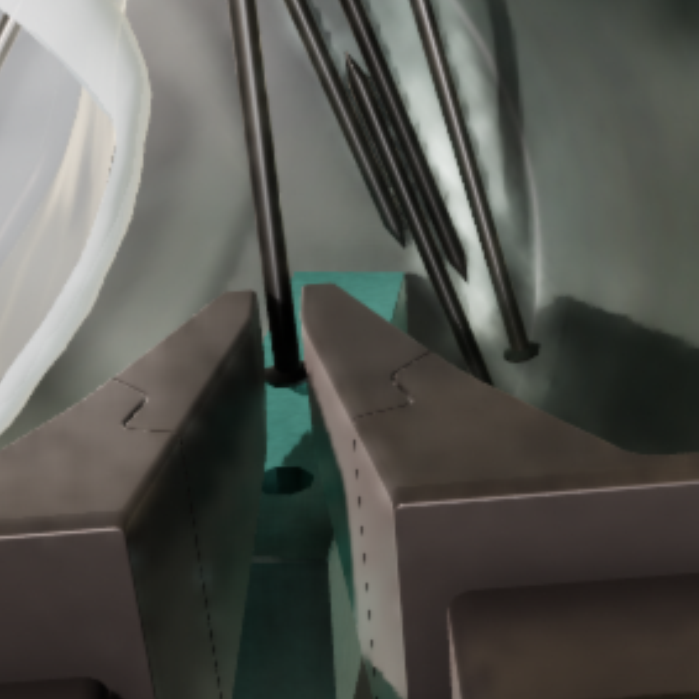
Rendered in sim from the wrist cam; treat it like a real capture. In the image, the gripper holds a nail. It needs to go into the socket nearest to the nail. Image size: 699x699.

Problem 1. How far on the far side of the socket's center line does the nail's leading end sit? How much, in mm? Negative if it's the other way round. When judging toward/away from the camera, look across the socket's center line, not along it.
1.5
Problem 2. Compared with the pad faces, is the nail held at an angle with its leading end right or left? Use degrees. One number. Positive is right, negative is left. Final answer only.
1
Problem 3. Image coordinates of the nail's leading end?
(289, 378)
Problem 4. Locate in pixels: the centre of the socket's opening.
(283, 480)
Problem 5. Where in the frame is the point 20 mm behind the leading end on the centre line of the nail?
(269, 224)
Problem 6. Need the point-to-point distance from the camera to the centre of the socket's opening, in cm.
20.3 cm
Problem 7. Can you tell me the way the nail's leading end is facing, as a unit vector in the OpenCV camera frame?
[0.12, 0.94, 0.33]
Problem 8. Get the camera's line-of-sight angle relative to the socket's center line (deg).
62
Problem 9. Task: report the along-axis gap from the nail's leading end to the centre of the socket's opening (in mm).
12.9
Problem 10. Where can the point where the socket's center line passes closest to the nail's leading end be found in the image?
(276, 384)
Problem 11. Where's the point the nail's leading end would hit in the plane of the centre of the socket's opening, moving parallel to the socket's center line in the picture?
(295, 473)
